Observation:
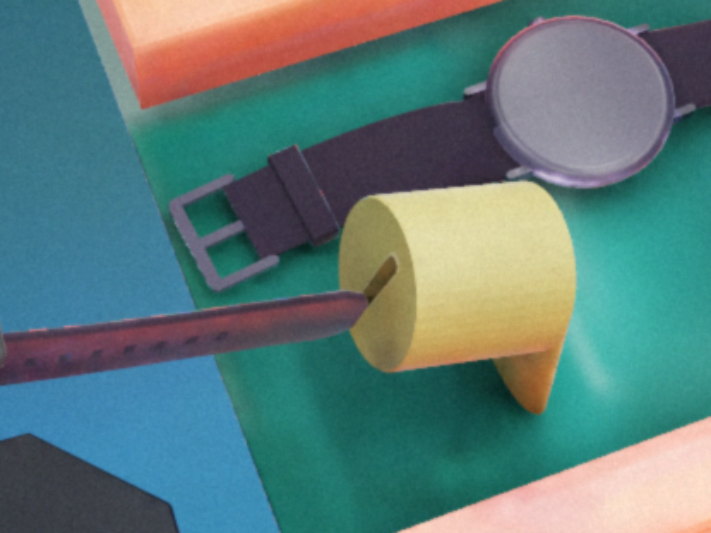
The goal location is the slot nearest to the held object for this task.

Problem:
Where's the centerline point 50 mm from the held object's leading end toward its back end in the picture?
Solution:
(123, 335)
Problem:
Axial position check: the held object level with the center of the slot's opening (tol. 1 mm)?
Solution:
no
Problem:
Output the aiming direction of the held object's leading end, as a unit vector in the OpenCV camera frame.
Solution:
[0.93, -0.09, 0.37]
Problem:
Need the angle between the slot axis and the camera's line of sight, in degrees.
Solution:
64°
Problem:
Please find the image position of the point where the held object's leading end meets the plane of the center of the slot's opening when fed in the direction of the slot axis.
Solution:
(383, 308)
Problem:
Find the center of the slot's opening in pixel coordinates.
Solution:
(375, 284)
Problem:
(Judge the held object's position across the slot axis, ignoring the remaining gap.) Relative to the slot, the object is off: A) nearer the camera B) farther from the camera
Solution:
A
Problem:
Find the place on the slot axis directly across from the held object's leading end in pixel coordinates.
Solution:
(351, 287)
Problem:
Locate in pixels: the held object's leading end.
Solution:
(359, 312)
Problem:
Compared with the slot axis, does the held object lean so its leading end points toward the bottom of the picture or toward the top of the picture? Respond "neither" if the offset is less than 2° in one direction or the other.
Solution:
neither
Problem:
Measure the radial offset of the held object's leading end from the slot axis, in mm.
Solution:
5.6 mm
